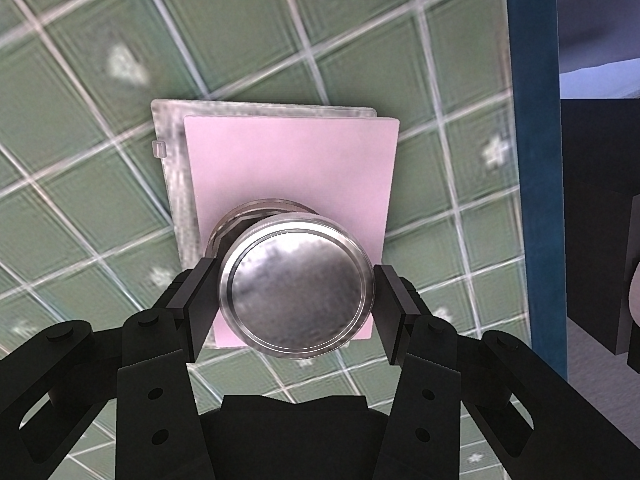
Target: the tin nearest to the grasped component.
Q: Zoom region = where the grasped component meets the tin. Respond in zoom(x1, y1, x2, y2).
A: zoom(160, 150, 450, 440)
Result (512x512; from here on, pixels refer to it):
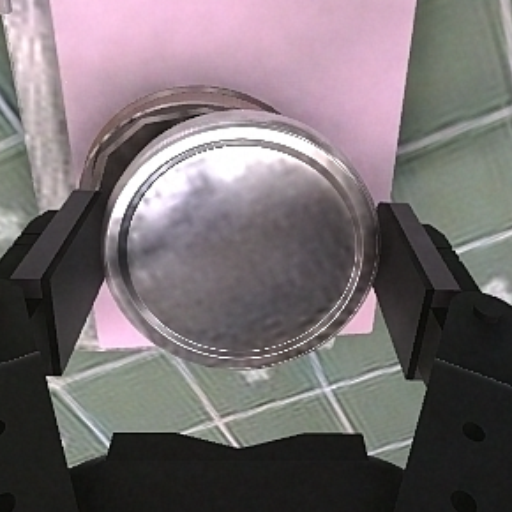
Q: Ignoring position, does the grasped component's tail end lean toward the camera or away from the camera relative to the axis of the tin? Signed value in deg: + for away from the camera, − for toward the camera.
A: -9
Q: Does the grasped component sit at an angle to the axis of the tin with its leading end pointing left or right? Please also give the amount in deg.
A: right, 1 degree
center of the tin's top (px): (201, 215)
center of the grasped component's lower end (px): (243, 239)
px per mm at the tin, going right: 3.8
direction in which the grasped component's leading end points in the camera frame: [-0.06, -0.30, 0.95]
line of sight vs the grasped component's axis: 26 degrees
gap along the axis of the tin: 8.5 mm
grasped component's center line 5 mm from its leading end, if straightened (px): (242, 251)
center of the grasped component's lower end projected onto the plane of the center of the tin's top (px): (243, 220)
